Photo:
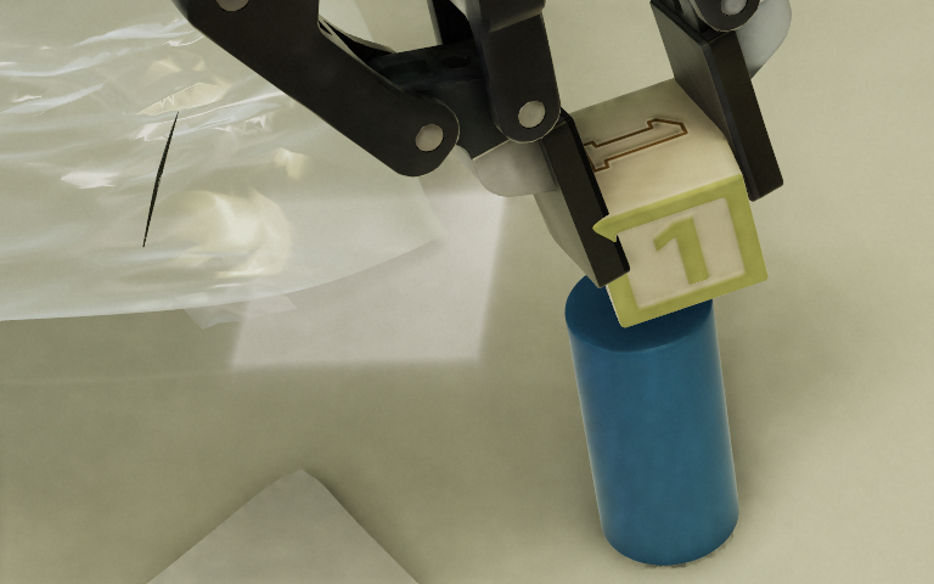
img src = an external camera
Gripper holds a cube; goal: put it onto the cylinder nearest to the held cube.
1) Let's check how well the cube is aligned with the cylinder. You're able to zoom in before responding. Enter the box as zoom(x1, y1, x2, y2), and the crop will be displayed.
zoom(490, 40, 840, 390)
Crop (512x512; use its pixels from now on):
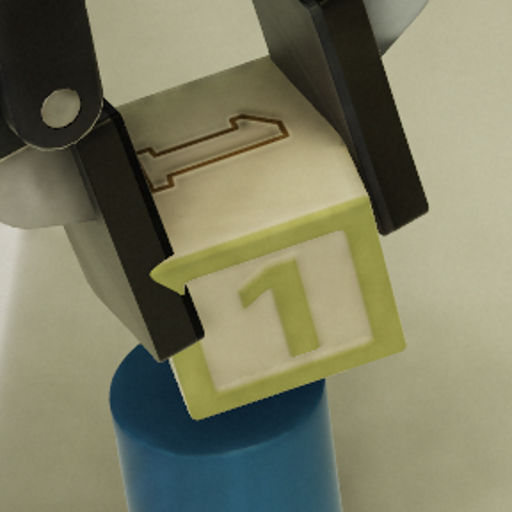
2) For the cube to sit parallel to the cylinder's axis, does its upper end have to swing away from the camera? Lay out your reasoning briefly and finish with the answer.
Lower end at x=268, y=309
30 mm back along its center line: x=222, y=152
If it were straight, that would be at x=243, y=128
The difference has a component of 18.4 px towards the camera
At about 4.83 px/mm, that's 18.4 / 4.83 = 3.8 mm
Its upper end leans asin(3.8 / 30) = 7° that way, so its lower end points away from the camera
=> yes
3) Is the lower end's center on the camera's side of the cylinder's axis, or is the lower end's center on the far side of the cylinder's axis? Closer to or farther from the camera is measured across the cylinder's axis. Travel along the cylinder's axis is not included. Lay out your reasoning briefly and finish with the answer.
Lower end at x=268, y=309, cylinder at x=215, y=382
Gap along the axis ≈ 10.3 mm
Pushed straight on, it lands at x=276, y=368
Its miss has a component of 5.7 px away from the camera
Scale that way ≈ 4.92 px/mm
Offset = 5.7 / 4.92 = 1.2 mm
=> far side
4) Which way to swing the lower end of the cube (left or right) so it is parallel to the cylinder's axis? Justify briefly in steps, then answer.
Lower end at x=268, y=309
30 mm back along its center line: x=222, y=152
If it were straight, that would be at x=243, y=128
The difference has a component of 24.2 px left
At about 7.96 px/mm, that's 24.2 / 7.96 = 3.0 mm
Its upper end leans asin(3.0 / 30) = 6° that way, so its lower end points right
=> left
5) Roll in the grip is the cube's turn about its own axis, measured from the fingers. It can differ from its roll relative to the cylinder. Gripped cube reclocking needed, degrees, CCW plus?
+14°
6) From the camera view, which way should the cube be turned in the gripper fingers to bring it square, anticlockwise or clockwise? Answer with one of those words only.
anticlockwise
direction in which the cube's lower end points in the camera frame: [0.24, 0.65, 0.72]
